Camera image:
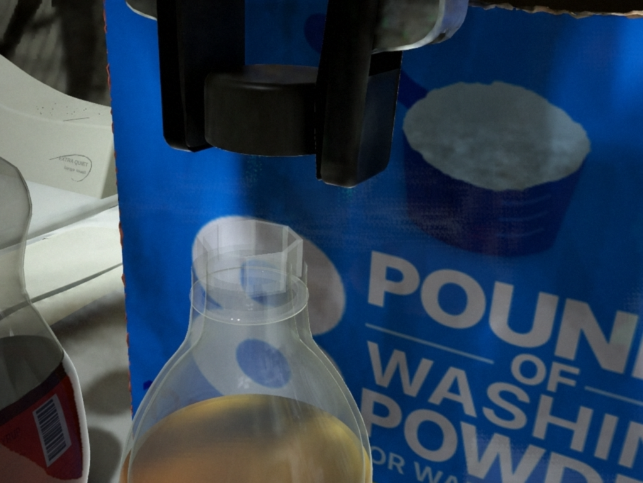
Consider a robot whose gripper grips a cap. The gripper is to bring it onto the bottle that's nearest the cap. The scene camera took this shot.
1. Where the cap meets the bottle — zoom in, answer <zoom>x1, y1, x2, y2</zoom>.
<zoom>170, 0, 490, 320</zoom>
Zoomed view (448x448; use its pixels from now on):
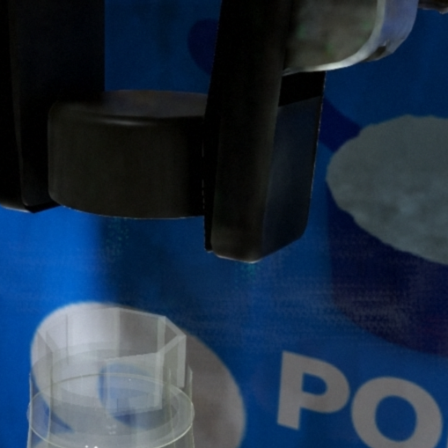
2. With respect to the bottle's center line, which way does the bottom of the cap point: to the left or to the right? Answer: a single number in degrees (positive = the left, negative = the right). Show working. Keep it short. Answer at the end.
Bottom at (150, 193)
10 mm back along its center line: (150, 125)
If it were straight, that would be at (152, 125)
The difference has a component of 1.7 px to the left
At about 6.88 px/mm, that's 1.7 / 6.88 = 0.2 mm
Its tail end leans asin(0.2 / 10) = 1° that way, so its bottom points to the right
Answer: -1
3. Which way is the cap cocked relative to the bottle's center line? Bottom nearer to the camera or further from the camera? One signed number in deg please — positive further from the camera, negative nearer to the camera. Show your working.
If it were straight, the cap would be seen about 76° from end-on
It's seen about 76° from end-on
Its tail end leans 76 - 76 = 0°
Answer: 0
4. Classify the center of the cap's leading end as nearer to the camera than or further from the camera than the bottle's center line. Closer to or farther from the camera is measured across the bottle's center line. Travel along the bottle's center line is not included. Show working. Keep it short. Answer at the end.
Bottom at (150, 193), bottle at (111, 332)
Gap along the axis ≈ 25.6 mm
Pushed straight on, it lands at (146, 349)
Its miss has a component of 17.1 px nearer to the camera
Scale that way ≈ 2.38 px/mm
Offset = 17.1 / 2.38 = 7.2 mm
Answer: Nearer
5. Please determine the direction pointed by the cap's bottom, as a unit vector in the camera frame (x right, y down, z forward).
[-0.03, 0.92, 0.38]
